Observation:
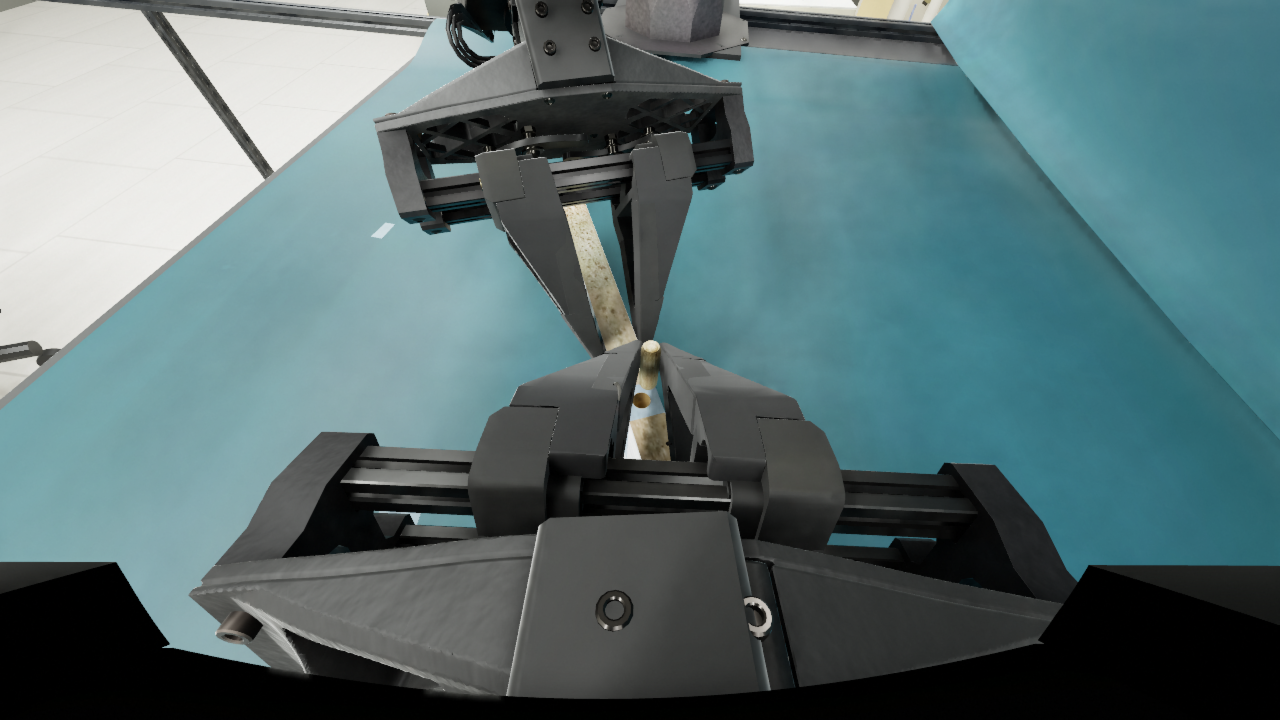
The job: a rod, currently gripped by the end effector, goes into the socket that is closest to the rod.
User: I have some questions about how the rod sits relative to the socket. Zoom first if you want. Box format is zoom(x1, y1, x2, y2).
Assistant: zoom(600, 330, 700, 430)
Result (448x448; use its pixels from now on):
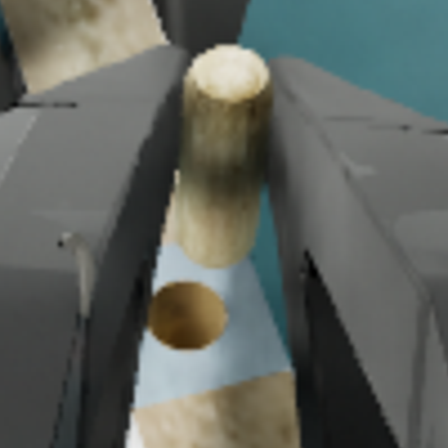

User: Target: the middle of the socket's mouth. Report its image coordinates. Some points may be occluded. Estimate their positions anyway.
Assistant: [186, 315]

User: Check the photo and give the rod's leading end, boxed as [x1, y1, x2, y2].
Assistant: [173, 210, 254, 275]

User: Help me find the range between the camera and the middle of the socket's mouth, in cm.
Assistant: 18.5 cm

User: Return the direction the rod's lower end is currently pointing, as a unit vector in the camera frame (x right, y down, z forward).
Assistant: [-0.04, 0.64, 0.77]

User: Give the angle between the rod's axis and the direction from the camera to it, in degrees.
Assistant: 37

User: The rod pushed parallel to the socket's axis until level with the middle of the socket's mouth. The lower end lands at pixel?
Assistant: [211, 273]

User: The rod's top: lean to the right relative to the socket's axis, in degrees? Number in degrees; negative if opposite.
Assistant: 0

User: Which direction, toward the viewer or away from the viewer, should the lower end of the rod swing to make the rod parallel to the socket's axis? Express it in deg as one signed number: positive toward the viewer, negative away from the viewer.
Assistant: -4

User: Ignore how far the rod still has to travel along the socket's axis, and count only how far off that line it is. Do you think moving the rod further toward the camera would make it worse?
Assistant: No

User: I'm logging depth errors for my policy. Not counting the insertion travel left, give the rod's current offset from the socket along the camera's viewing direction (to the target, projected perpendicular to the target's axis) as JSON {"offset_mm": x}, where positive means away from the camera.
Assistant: {"offset_mm": 5.1}
